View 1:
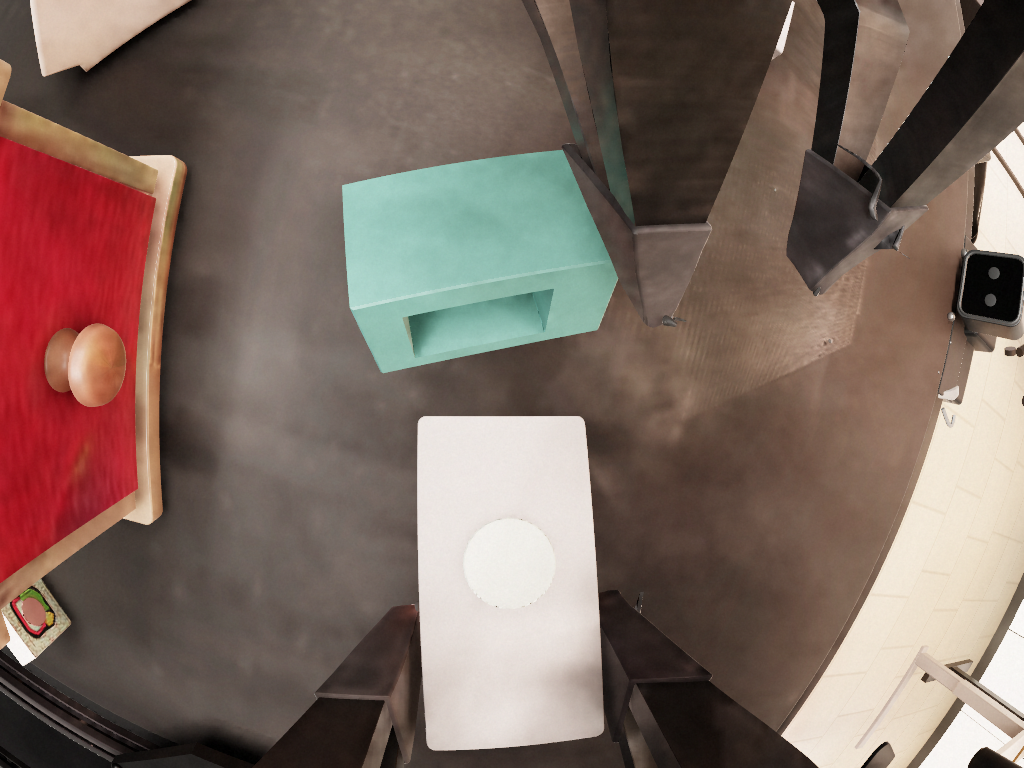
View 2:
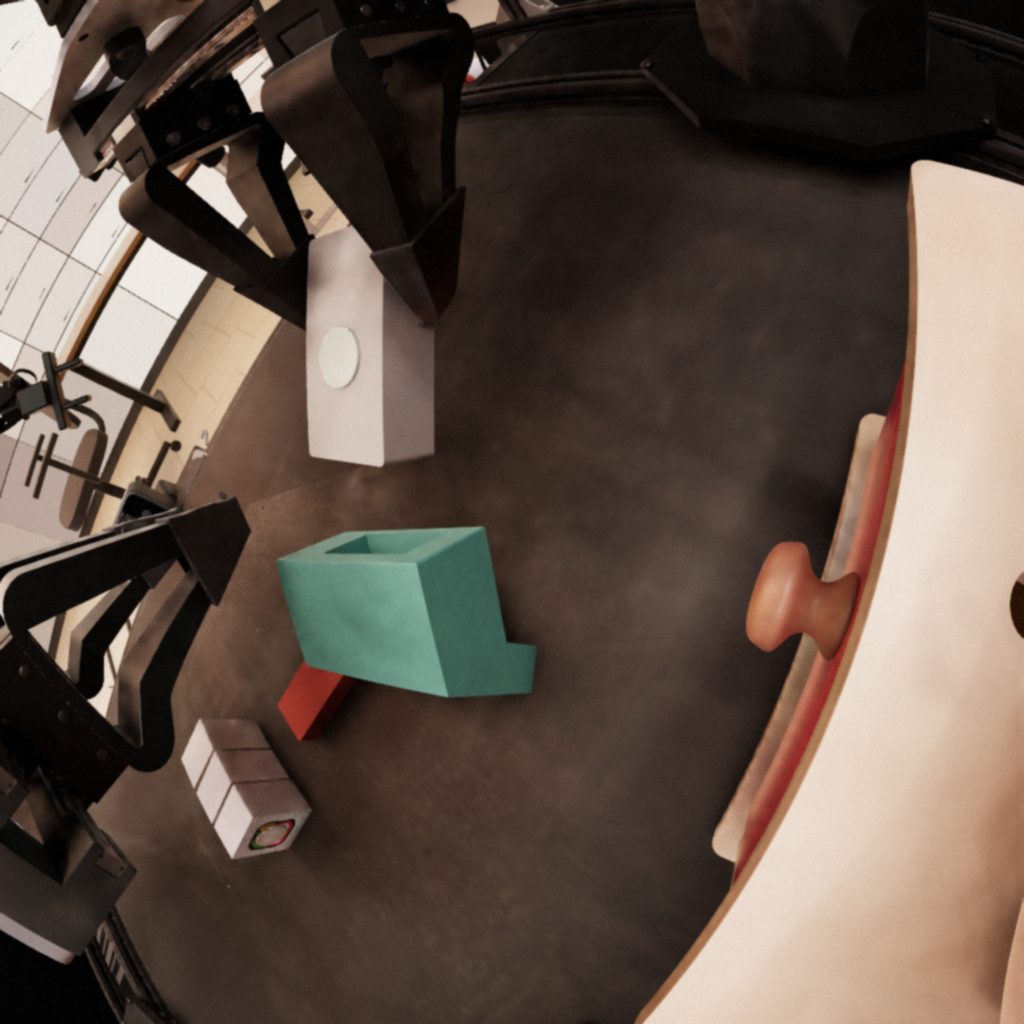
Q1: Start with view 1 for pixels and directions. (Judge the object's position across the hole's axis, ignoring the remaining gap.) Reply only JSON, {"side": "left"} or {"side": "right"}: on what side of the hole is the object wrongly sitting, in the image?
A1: {"side": "left"}

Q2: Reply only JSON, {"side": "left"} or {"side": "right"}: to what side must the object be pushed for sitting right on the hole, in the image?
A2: {"side": "right"}

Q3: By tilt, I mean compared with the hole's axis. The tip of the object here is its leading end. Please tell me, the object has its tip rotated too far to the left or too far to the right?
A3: Too far to the right.

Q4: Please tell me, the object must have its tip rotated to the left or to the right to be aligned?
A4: To the left.

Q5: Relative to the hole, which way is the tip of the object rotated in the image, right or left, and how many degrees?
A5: Right, 11.2 degrees
